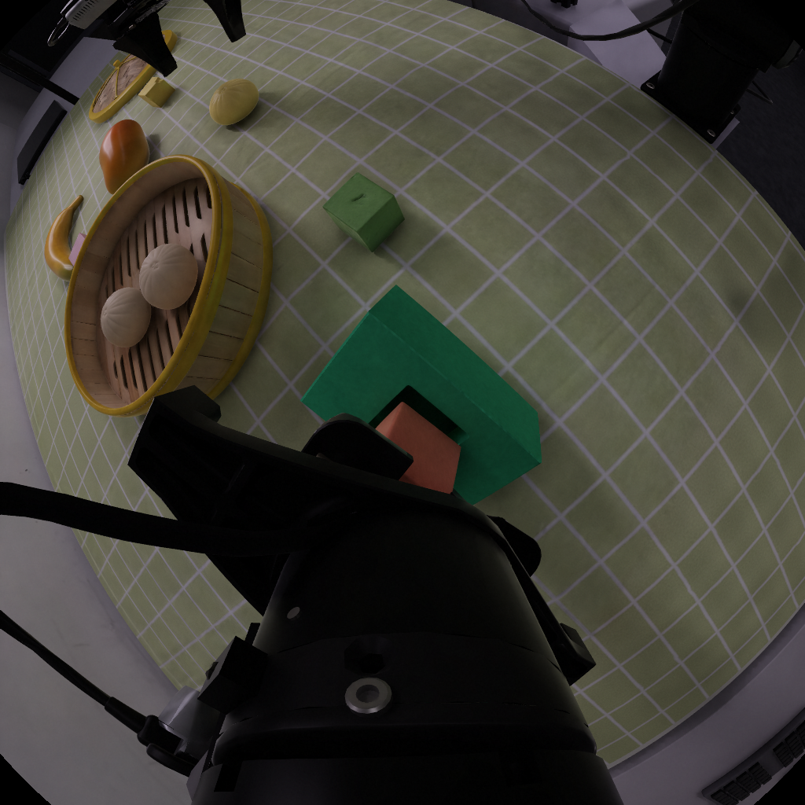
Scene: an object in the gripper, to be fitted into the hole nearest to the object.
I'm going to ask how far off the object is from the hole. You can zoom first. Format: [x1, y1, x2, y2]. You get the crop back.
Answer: [280, 340, 510, 570]
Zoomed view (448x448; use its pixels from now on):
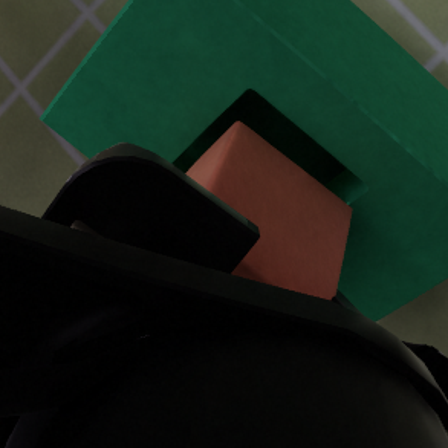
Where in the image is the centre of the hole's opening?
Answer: [260, 183]
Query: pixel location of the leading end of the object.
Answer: [252, 206]
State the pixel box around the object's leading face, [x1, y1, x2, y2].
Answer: [156, 118, 354, 280]
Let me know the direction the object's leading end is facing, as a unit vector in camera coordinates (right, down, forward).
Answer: [0.25, -0.53, 0.81]
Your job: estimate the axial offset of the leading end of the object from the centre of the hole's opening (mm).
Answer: 1.1
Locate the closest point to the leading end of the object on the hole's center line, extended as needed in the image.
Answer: [259, 185]
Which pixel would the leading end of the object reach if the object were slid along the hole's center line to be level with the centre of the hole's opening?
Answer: [253, 203]
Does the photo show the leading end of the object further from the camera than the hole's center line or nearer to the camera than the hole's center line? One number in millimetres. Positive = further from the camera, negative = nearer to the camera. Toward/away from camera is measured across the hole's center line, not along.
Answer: 6.8
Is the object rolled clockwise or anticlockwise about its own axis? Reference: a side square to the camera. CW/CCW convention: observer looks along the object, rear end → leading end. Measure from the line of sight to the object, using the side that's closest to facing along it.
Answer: clockwise
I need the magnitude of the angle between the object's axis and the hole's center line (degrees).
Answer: 0.1
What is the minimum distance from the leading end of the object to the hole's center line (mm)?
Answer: 6.8
